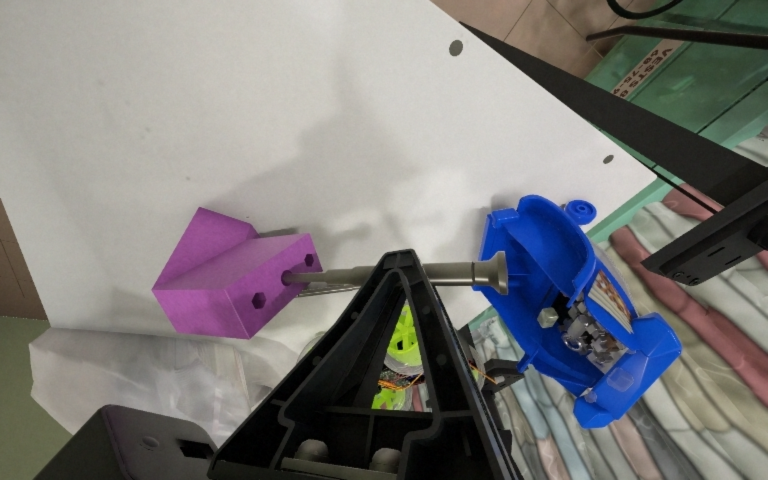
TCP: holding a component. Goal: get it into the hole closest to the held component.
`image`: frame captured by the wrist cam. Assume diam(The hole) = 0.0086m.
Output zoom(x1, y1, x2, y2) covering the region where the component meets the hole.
zoom(230, 220, 330, 320)
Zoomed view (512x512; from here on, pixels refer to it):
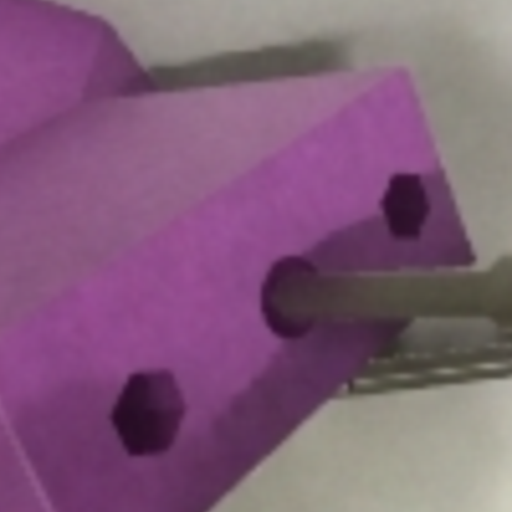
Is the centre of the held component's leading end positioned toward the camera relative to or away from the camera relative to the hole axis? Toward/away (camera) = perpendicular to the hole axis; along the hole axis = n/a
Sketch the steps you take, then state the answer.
Leading end at (269, 297), hole at (292, 297)
Gap along the axis ≈ 1.8 mm
Pushed straight in, it lands at (256, 298)
Its miss has a component of 36.2 px toward the camera
Scale that way ≈ 7.37 px/mm
Offset = 36.2 / 7.37 = 4.9 mm
=> toward
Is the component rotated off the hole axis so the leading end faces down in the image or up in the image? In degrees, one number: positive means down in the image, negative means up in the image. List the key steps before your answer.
Leading end at (269, 297)
20 mm back along its center line: (429, 293)
If it were straight, that would be at (430, 292)
The difference has a component of 1.0 px down in the image
At about 10.79 px/mm, that's 1.0 / 10.79 = 0.1 mm
Its back end leans asin(0.1 / 20) = 0° that way
=> 0
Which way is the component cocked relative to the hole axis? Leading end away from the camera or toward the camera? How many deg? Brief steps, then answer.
Leading end at (269, 297)
20 mm back along its center line: (429, 293)
If it were straight, that would be at (430, 292)
The difference has a component of 1.4 px toward the camera
At about 6.96 px/mm, that's 1.4 / 6.96 = 0.2 mm
Its back end leans asin(0.2 / 20) = 1° that way, so its leading end points away from the camera
=> away, 1°
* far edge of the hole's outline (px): (322, 296)
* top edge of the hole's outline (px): (293, 254)
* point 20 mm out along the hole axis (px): (448, 292)
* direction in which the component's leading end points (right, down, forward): [-0.90, 0.08, 0.43]
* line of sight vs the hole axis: 46°
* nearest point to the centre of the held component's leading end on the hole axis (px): (305, 297)
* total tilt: 1°
